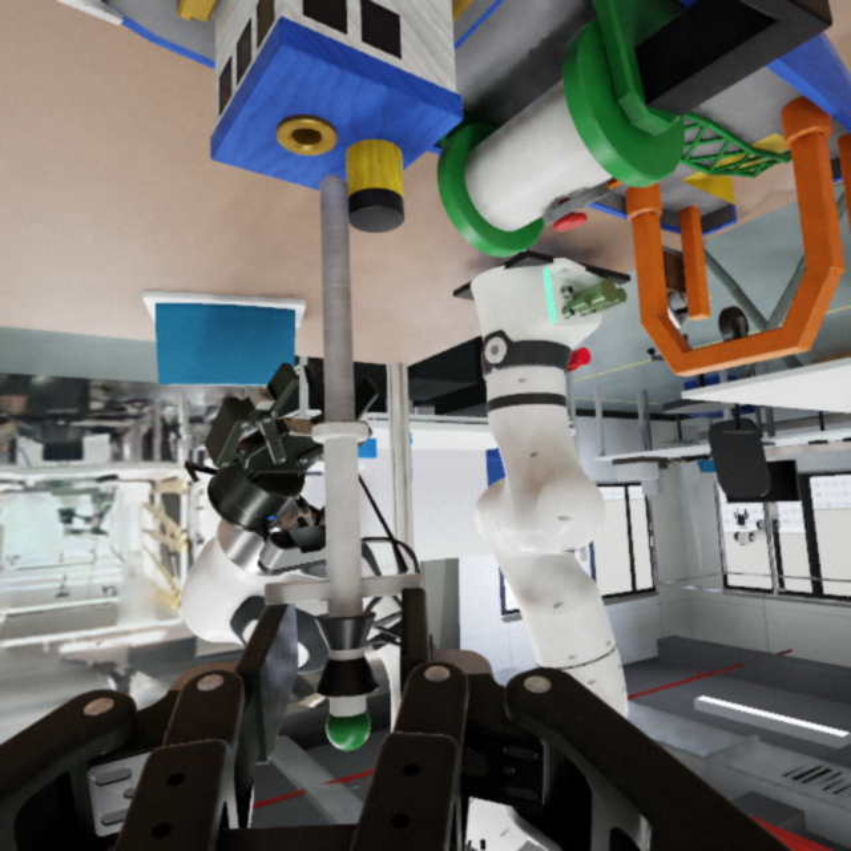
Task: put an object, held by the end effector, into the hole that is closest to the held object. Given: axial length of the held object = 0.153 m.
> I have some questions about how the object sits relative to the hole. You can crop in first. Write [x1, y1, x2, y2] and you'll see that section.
[230, 50, 440, 260]
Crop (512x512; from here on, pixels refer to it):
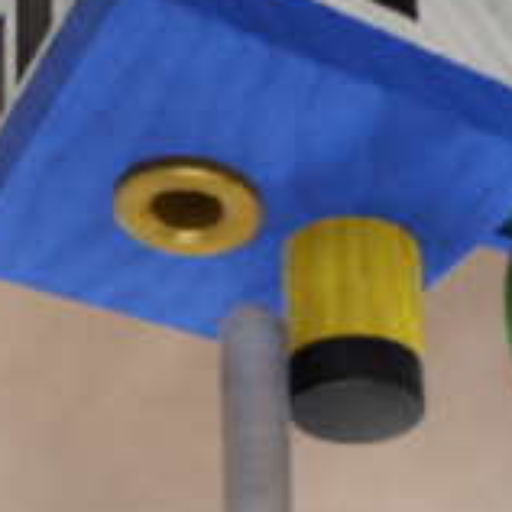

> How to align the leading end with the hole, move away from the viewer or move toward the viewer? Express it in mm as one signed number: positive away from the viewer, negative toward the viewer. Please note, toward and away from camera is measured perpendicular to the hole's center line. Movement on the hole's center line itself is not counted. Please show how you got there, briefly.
Leading end at [252, 313], hole at [187, 217]
Gap along the axis ≈ 9.8 mm
Pushed straight in, it lands at [250, 236]
Its miss has a component of 16.7 px away from the viewer
Scale that way ≈ 4.95 px/mm
Offset = 16.7 / 4.95 = 3.4 mm
=> -3.4

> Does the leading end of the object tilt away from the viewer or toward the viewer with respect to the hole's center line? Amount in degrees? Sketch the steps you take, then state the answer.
Leading end at [252, 313]
10 mm back along its center line: [254, 392]
If it were straight, that would be at [254, 393]
The difference has a component of 1.6 px toward the viewer
At about 4.04 px/mm, that's 1.6 / 4.04 = 0.4 mm
Its rear end leans asin(0.4 / 10) = 2° that way, so its leading end points away from the viewer
=> 2° away

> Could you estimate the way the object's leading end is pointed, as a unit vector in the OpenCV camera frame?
[-0.05, -0.98, 0.17]

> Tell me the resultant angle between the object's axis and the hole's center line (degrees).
2
